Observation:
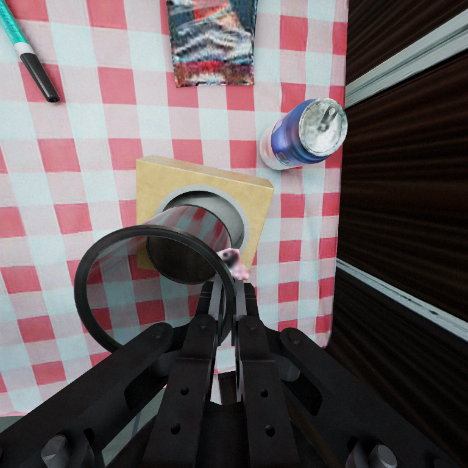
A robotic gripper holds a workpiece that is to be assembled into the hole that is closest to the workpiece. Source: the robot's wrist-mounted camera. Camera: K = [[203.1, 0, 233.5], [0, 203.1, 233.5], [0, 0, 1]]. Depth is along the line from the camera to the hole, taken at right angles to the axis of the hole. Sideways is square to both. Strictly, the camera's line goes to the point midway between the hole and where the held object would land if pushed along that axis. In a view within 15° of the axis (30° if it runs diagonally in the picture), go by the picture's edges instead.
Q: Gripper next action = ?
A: Swing the workpiece's rear end 4 deg right and 10 deg farther from the camera, pivoting on its leading end. Shift the workpiece 6.9 mm right and 11.4 mm closer to the camera. Then guide it straight in.

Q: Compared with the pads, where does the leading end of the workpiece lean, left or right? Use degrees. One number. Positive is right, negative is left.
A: 0

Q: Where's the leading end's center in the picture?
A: [190, 246]

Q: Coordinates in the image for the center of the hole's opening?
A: [202, 232]

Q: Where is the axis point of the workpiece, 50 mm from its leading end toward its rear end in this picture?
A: [176, 267]

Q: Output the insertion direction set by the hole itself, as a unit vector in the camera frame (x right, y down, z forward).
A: [0.00, -0.45, 0.89]

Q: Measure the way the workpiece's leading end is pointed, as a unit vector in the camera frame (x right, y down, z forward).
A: [0.00, -0.28, 0.96]

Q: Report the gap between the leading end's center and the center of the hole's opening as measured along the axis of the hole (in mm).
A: 15.2 mm

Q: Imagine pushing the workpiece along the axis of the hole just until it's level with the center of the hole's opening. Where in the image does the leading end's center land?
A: [192, 238]
